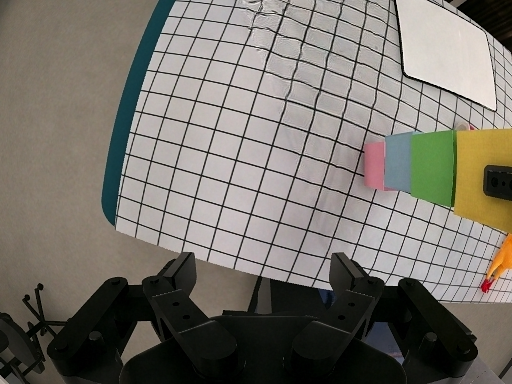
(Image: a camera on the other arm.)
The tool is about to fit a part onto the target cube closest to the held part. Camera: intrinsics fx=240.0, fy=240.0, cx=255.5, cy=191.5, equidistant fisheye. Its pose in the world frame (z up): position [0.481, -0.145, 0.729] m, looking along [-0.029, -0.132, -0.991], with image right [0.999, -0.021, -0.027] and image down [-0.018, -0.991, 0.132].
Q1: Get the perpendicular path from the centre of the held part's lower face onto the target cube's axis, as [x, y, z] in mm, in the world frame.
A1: [7.1, 2.8, 0.0]
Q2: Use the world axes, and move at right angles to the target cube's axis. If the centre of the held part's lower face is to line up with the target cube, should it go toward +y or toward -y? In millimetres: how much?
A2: 3 mm +y
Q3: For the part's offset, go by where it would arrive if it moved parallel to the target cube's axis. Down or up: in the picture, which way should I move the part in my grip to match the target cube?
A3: up
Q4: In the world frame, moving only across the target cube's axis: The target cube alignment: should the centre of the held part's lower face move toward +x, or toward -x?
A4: +x
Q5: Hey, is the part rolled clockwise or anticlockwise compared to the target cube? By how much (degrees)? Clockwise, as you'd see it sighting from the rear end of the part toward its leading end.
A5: 0.9° anticlockwise
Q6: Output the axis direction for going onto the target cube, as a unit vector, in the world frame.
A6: [0.00, 0.00, -1.00]
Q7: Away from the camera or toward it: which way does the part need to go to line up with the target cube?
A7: away
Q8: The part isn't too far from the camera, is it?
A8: No, it isn't.
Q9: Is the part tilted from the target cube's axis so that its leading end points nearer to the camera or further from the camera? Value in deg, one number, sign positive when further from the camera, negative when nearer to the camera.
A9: -4.9
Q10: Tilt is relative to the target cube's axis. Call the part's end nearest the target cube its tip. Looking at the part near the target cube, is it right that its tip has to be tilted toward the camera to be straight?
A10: No
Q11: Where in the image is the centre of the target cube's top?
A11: (475, 169)
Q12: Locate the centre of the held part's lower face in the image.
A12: (477, 173)
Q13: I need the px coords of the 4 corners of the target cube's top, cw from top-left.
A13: (452, 129), (494, 136), (492, 204), (450, 208)
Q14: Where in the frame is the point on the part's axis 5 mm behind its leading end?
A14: (481, 173)
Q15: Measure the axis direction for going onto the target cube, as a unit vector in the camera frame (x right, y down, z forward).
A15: [0.03, -0.13, 0.99]
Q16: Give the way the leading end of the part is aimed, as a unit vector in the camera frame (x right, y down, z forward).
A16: [-0.06, -0.15, 0.99]
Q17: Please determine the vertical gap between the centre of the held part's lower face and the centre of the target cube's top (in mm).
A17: 8
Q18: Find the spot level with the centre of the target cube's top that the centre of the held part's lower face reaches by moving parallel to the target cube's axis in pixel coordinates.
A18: (471, 172)
